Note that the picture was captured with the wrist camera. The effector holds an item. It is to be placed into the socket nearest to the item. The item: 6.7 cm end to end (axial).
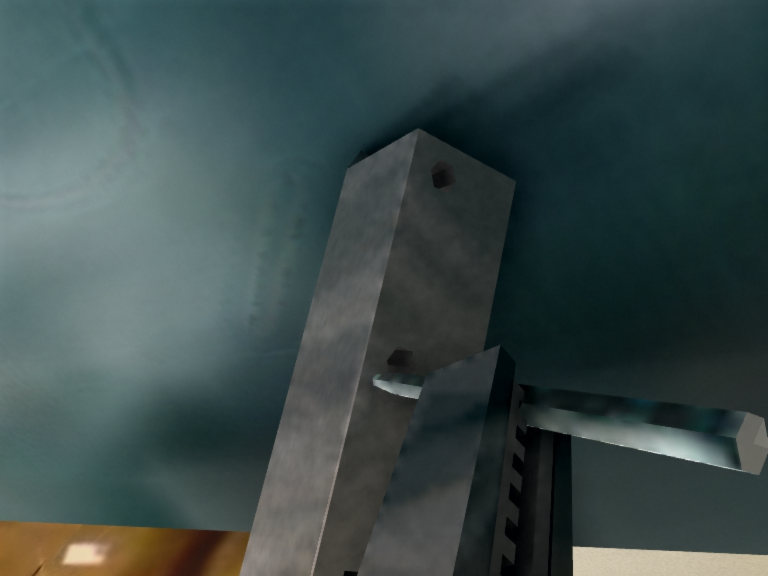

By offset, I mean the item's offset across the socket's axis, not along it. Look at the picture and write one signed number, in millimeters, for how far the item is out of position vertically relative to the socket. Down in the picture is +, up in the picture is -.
+3.8 mm
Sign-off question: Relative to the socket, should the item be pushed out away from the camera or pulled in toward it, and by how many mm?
Out away from the camera, 6.1 mm
